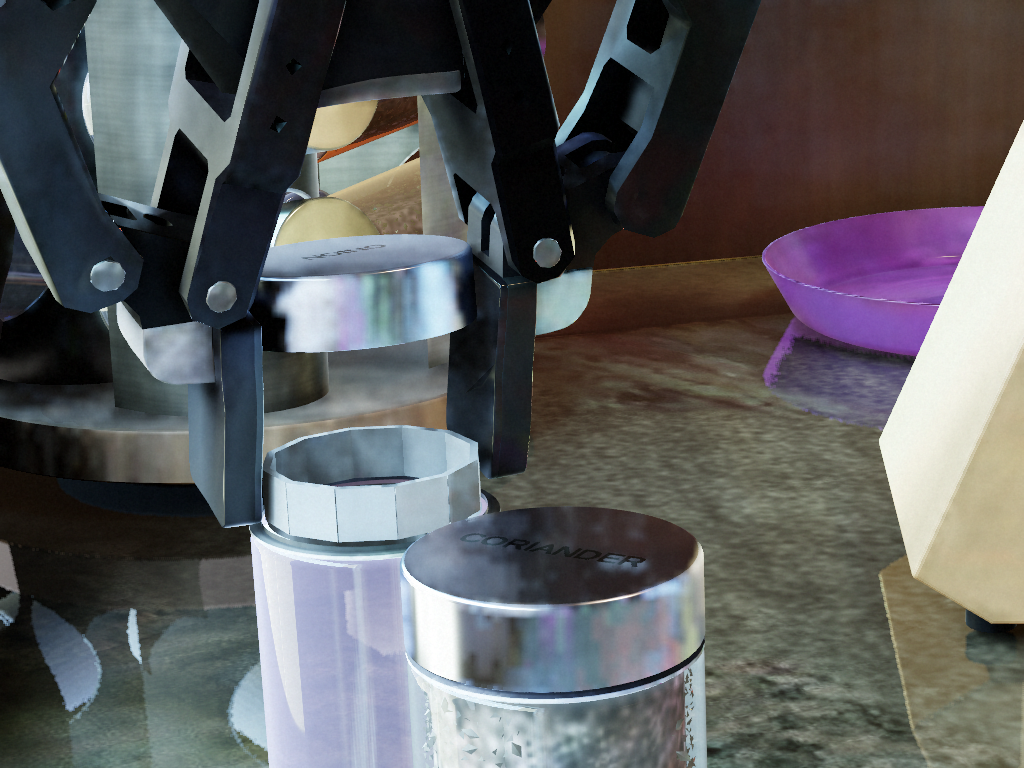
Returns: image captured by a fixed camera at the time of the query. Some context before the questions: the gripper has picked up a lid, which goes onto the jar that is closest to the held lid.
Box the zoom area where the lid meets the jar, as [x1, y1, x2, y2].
[110, 90, 570, 550]
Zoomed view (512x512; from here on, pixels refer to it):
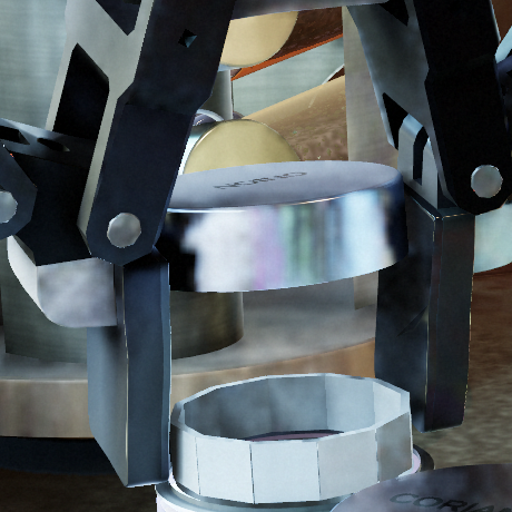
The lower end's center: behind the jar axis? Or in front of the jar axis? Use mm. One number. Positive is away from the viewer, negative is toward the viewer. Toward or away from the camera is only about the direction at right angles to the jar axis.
9
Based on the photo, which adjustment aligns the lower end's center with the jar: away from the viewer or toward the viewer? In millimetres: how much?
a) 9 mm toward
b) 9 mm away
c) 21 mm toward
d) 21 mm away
a
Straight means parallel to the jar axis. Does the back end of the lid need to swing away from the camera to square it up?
No
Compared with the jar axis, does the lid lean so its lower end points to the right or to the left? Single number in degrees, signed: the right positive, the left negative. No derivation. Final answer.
1.5
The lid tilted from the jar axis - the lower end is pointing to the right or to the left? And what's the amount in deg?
Right, 1.5°
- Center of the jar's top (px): (290, 406)
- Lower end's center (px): (269, 262)
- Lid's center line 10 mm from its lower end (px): (263, 199)
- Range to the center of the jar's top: 37.1 cm
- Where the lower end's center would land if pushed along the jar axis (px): (277, 391)
